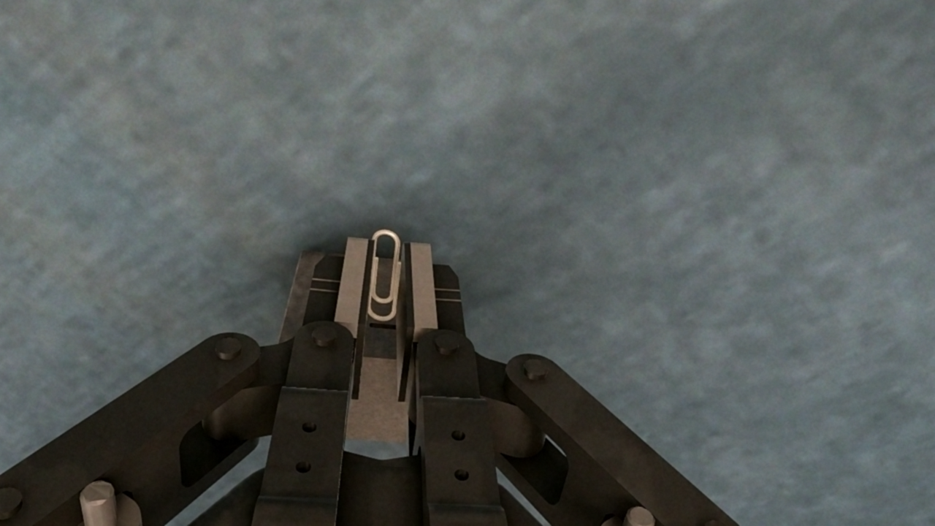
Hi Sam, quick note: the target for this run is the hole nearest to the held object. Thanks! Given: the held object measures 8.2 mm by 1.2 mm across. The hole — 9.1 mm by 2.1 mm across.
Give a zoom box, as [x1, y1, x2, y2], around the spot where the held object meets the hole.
[300, 230, 480, 410]
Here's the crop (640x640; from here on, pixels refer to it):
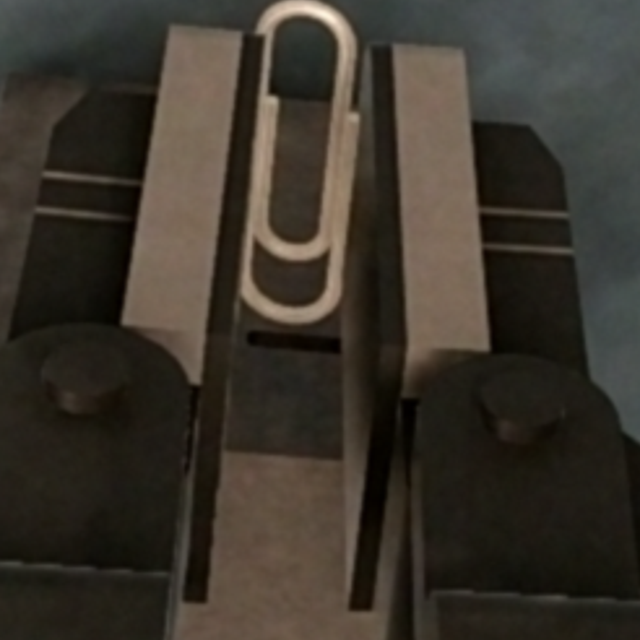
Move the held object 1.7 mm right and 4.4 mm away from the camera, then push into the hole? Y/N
No. Roll the held object 10 degrees counterclockwise, as seen from its tail end. Then make that move, and slide it straight in.
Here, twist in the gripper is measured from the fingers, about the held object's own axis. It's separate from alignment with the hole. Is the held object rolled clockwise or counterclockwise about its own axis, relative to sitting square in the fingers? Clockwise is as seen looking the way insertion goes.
Clockwise
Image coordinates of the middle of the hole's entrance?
(304, 342)
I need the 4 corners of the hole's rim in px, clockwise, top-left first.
(247, 329), (363, 339), (362, 356), (245, 345)
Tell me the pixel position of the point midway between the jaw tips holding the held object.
(302, 200)
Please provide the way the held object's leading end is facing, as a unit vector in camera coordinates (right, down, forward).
[-0.14, 0.82, 0.55]
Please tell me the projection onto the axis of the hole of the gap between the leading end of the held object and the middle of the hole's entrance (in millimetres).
5.4 mm
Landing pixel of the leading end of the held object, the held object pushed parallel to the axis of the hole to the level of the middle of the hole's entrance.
(278, 375)
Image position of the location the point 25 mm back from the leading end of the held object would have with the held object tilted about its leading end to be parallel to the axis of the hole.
(310, 41)
